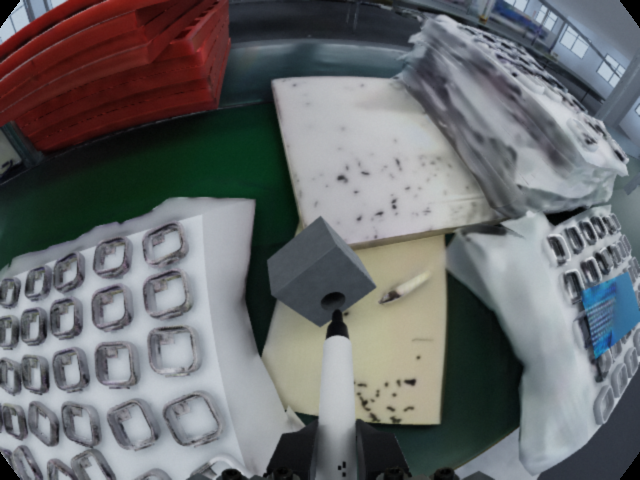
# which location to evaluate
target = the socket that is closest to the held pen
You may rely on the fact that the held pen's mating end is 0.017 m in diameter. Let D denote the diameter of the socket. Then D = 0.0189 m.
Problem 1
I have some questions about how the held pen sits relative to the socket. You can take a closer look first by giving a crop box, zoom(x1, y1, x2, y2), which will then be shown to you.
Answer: zoom(280, 280, 400, 400)
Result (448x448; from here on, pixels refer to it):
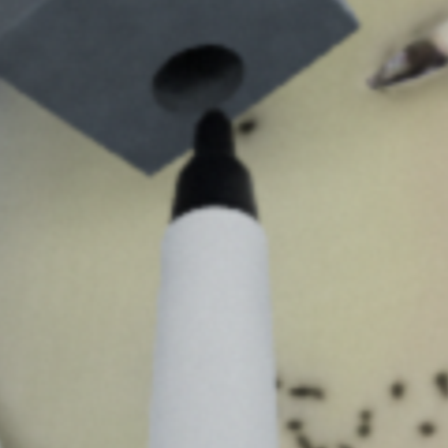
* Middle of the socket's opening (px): (198, 80)
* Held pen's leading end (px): (214, 113)
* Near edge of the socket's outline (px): (186, 49)
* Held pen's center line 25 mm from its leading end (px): (214, 208)
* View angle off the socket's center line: 47.6°
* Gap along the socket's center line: 11 mm
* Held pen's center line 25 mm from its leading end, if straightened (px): (254, 215)
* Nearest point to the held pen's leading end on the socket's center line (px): (213, 120)
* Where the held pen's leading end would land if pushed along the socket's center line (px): (198, 73)
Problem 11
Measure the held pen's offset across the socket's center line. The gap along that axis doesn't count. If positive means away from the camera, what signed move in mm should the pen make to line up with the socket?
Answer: +2 mm
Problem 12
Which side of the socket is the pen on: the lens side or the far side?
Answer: the lens side
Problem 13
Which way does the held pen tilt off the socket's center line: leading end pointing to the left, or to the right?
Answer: Right
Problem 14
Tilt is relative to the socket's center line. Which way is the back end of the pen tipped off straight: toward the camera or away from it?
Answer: The back end is tipped toward the camera.
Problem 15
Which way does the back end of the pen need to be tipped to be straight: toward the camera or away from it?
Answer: The back end needs to be tipped away from the camera.
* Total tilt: 17.4°
